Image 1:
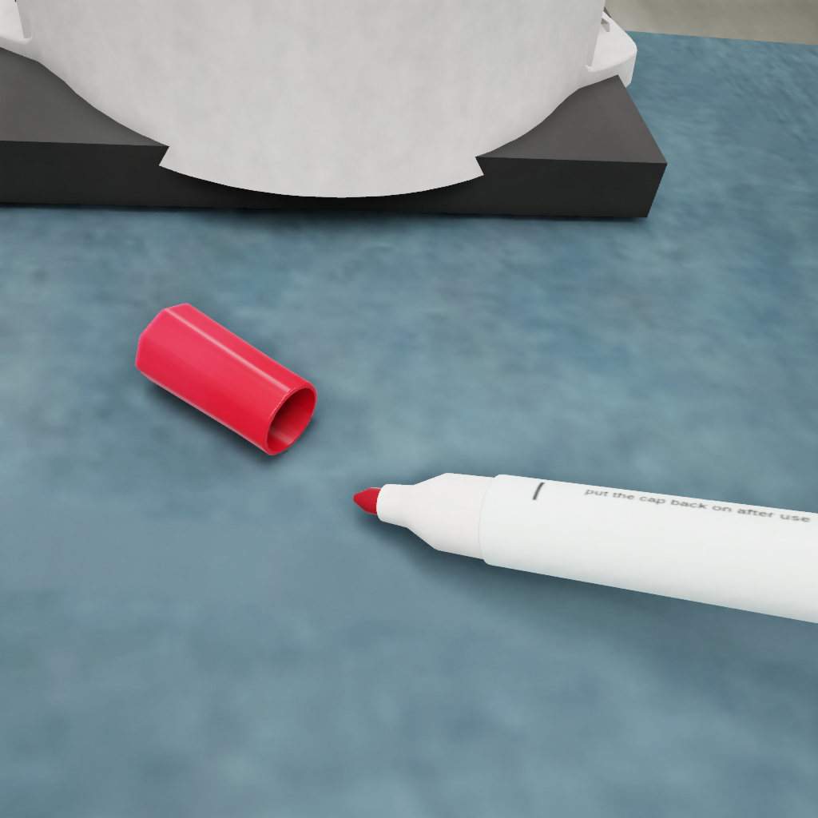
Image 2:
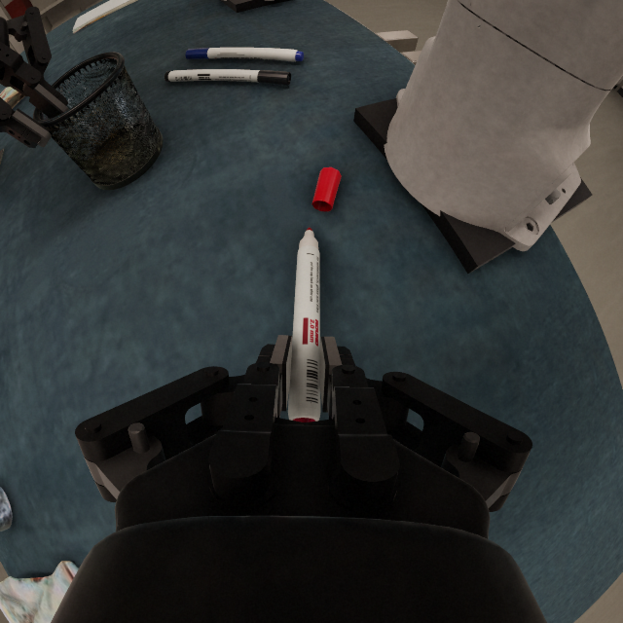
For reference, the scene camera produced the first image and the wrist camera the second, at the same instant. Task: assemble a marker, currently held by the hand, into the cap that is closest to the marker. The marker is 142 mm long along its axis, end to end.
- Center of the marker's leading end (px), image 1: (355, 498)
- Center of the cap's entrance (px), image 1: (291, 419)
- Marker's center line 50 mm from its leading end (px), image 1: (647, 542)
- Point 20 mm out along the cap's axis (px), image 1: (378, 475)
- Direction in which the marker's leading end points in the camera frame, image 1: [-0.89, -0.08, 0.45]
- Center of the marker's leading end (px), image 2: (309, 228)
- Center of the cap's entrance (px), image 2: (322, 206)
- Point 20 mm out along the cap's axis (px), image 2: (316, 229)
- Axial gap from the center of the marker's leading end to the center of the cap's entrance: 19.0 mm
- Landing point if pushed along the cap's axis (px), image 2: (315, 206)
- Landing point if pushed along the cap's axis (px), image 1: (273, 444)
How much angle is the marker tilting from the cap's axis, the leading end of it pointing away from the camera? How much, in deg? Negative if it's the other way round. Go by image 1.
+13
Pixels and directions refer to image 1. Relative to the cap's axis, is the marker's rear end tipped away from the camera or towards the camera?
Towards
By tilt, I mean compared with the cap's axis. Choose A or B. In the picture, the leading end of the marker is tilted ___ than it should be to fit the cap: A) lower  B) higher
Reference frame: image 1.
A
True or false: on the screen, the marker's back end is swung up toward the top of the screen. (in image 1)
True
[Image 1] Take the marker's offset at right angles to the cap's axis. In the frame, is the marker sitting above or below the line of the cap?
Below
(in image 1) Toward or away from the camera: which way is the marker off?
Toward the camera
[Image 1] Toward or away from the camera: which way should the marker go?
Away from the camera
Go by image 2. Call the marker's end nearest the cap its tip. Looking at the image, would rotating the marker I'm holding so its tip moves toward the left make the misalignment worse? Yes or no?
Yes
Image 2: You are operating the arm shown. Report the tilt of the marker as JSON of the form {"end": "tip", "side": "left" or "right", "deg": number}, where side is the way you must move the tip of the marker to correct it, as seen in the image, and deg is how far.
{"end": "tip", "side": "right", "deg": 9}
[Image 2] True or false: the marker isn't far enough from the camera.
False
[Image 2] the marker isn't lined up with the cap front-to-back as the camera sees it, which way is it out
back, away from the camera
